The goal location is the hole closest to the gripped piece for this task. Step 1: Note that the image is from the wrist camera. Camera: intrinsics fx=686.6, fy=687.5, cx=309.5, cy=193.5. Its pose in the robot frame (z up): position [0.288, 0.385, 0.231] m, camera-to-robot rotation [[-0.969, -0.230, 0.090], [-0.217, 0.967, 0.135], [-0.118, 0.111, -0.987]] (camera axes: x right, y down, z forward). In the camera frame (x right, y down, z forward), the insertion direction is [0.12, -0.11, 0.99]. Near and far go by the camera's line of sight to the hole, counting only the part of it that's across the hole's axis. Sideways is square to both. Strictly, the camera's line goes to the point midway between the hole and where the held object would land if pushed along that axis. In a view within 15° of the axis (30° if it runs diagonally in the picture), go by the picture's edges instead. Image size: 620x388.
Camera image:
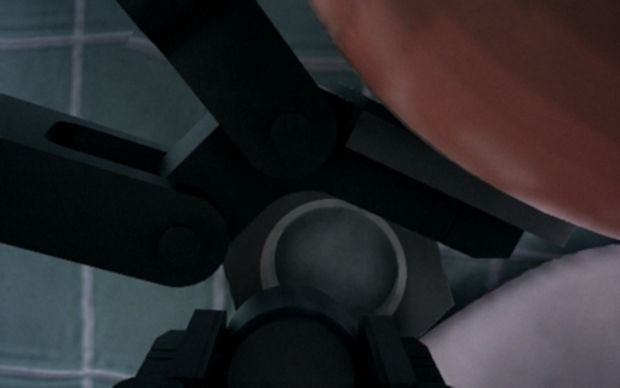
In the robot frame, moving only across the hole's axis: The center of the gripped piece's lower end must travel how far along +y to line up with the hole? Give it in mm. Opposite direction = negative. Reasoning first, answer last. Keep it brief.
Move right ≈ 2.0 mm, along [-0.99, 0.16, 0.00]
Move to the far side ≈ -17.7 mm, along [0.16, 0.99, 0.00]
y: 2.0 × 0.16 + -17.7 × 0.99 = -17.2 mm
So: -17.2
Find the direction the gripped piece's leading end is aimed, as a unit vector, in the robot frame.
[0.16, -0.04, -0.99]
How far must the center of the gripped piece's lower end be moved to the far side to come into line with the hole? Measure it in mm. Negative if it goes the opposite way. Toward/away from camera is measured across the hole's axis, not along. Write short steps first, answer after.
Leading end at x=291, y=348, hole at x=332, y=271
Gap along the axis ≈ 10.1 mm
Pushed straight in, it lands at x=297, y=334
Its miss has a component of 71.2 px to the far side
Scale that way ≈ 4.02 px/mm
Offset = 71.2 / 4.02 = 17.7 mm
So: -17.7
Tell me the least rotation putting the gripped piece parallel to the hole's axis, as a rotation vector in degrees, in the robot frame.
[2, 9, 0]
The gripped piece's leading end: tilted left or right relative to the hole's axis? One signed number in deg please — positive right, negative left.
-9
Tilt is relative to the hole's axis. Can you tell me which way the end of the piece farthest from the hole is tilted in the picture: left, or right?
Right
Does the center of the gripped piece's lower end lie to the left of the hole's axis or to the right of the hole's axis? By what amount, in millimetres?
2.0 mm left
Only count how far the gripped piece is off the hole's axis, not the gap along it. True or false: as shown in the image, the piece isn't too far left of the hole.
False
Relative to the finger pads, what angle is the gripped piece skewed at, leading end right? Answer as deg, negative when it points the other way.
-1
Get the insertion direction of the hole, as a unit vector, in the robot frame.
[0.00, 0.00, -1.00]
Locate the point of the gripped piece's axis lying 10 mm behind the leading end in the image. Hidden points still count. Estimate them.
x=291, y=367
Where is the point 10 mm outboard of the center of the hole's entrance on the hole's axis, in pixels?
x=328, y=281
